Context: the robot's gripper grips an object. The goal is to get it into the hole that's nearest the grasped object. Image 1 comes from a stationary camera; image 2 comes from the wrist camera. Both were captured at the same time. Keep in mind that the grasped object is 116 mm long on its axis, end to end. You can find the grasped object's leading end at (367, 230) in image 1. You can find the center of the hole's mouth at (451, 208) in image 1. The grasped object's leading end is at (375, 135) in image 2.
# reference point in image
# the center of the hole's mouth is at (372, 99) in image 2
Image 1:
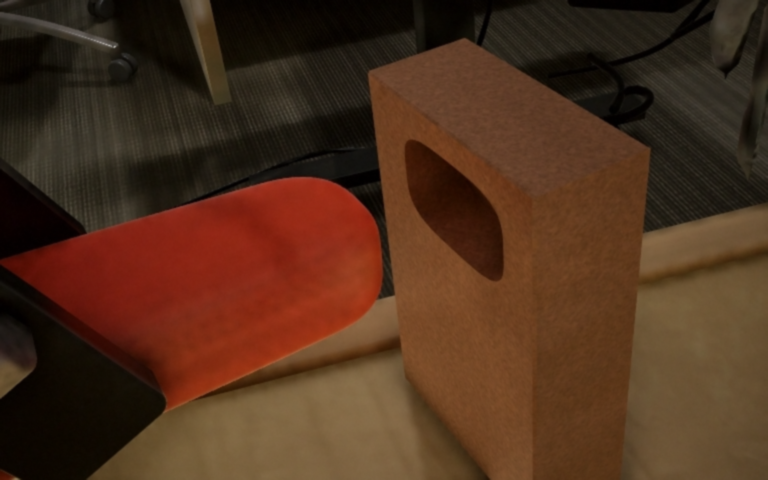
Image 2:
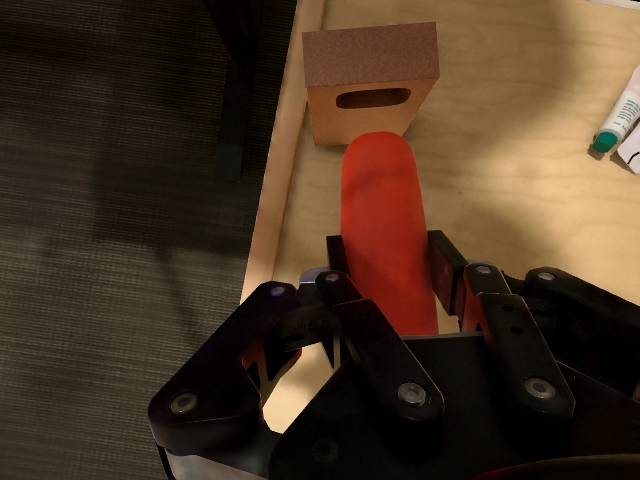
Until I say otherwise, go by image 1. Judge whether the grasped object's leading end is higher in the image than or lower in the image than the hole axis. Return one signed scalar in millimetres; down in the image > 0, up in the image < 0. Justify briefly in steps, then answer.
Leading end at (367, 230), hole at (451, 208)
Gap along the axis ≈ 18.3 mm
Pushed straight in, it lands at (449, 196)
Its miss has a component of 11.8 px up in the image
Scale that way ≈ 5.1 px/mm
Offset = 11.8 / 5.1 = 2.3 mm
Answer: -2.3
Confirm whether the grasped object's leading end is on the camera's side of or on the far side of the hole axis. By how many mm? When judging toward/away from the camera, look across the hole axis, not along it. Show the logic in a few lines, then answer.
Image 1: leading end at (367, 230), hole at (451, 208)
Image 2: leading end at (375, 135), hole at (372, 99)
Let g be the gap along the axis, d the offset away from image 1's camera, and s the offset downward in image 1
s ≈ -2.3 mm
In image 1 it looks 16.1 mm out along the axis: 0.91 g + 0.41 d = 16.1
In image 2 it looks 0.1 mm across the axis (right is positive): -0.86 d + 0.51 s = 0.1
Solving: g = 18.4 mm, d = -1.5 mm
Answer: 1.5 mm to the camera's side
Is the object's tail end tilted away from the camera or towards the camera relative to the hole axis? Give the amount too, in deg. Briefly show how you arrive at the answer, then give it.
Leading end at (367, 230)
30 mm back along its center line: (217, 284)
If it were straight, that would be at (219, 291)
The difference has a component of 0.7 px towards the camera
At about 0.89 px/mm, that's 0.7 / 0.89 = 0.8 mm
Its tail end leans asin(0.8 / 30) = 2° that way, so its leading end points away from the camera
Answer: 2 degrees towards
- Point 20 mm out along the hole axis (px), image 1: (362, 245)
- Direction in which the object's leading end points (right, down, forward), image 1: [0.88, -0.32, 0.36]
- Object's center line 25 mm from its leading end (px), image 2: (379, 187)
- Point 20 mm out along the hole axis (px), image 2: (375, 140)
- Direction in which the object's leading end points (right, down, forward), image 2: [-0.06, -1.00, 0.08]
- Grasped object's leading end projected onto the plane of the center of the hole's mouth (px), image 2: (372, 96)
